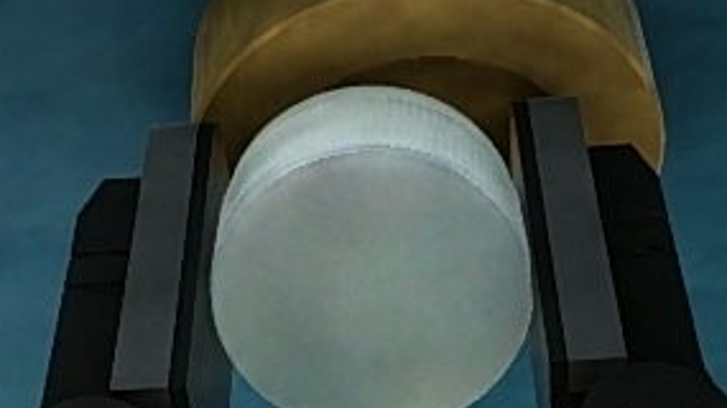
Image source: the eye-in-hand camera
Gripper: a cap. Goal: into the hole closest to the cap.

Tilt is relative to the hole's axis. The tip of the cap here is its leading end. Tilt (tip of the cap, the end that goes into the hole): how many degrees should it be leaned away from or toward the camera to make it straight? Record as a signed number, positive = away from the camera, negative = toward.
-22°
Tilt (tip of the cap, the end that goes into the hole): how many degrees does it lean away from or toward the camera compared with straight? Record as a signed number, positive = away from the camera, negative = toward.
22°
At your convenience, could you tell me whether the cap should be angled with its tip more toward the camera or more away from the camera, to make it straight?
Toward
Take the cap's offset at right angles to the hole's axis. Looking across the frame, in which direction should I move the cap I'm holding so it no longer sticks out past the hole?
To the right.
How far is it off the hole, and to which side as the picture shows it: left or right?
6.4 mm to the left
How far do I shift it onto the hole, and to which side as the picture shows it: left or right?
6.4 mm to the right
